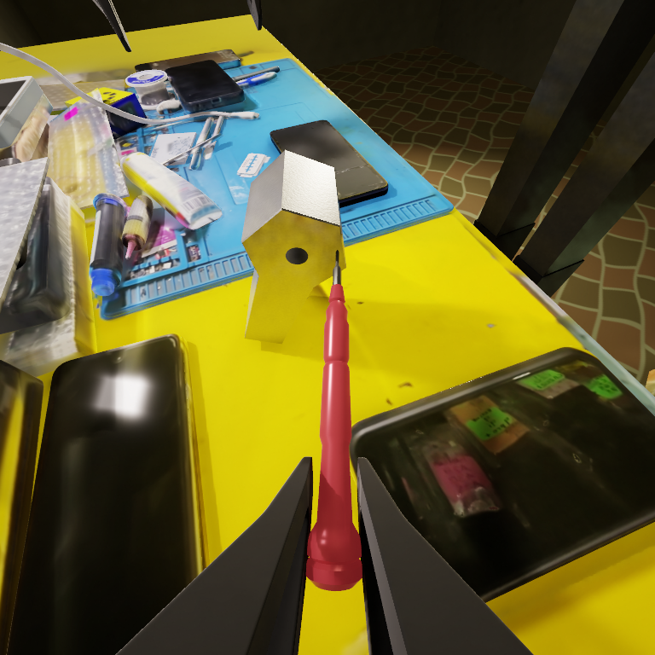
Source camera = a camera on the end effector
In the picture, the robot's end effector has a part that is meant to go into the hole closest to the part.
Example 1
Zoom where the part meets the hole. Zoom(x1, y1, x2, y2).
zoom(260, 180, 420, 340)
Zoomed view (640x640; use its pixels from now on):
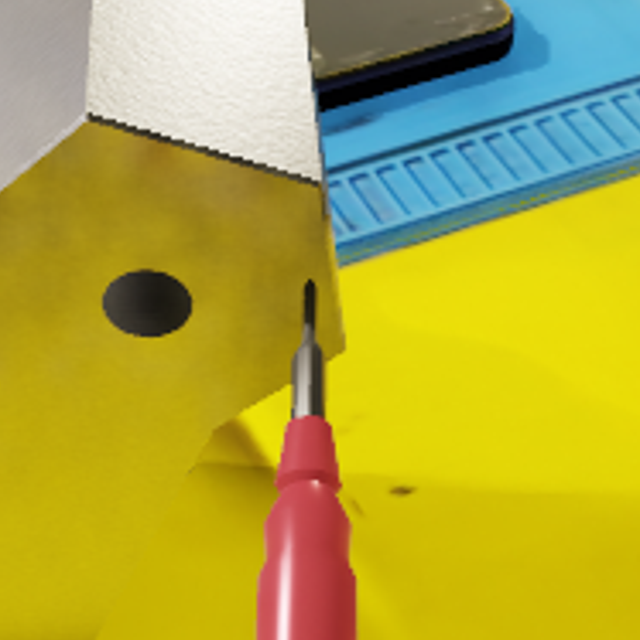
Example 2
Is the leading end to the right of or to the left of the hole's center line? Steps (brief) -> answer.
Leading end at (310, 277), hole at (147, 304)
Gap along the axis ≈ 1.5 mm
Pushed straight in, it lands at (309, 268)
Its miss has a component of 163.3 px to the right
Scale that way ≈ 8.68 px/mm
Offset = 163.3 / 8.68 = 18.8 mm
Answer: right
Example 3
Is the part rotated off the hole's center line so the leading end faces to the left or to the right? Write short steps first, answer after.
Leading end at (310, 277)
30 mm back along its center line: (308, 511)
If it were straight, that would be at (330, 484)
The difference has a component of 20.1 px to the left
At about 9.87 px/mm, that's 20.1 / 9.87 = 2.0 mm
Its tail end leans asin(2.0 / 30) = 4° that way, so its leading end points to the right
Answer: right
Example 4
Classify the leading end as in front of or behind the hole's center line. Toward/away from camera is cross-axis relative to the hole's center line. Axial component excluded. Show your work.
Leading end at (310, 277), hole at (147, 304)
Gap along the axis ≈ 1.5 mm
Pushed straight in, it lands at (309, 268)
Its miss has a component of 31.4 px toward the viewer
Scale that way ≈ 6.59 px/mm
Offset = 31.4 / 6.59 = 4.8 mm
Answer: in front
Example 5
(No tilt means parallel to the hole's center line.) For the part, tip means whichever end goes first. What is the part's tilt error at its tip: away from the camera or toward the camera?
The tip is off by 9° toward the camera.
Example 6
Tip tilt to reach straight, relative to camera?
9° away from the camera.
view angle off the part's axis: 51°
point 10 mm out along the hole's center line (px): (146, 367)
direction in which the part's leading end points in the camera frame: [0.02, -0.91, 0.41]
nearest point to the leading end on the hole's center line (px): (147, 314)
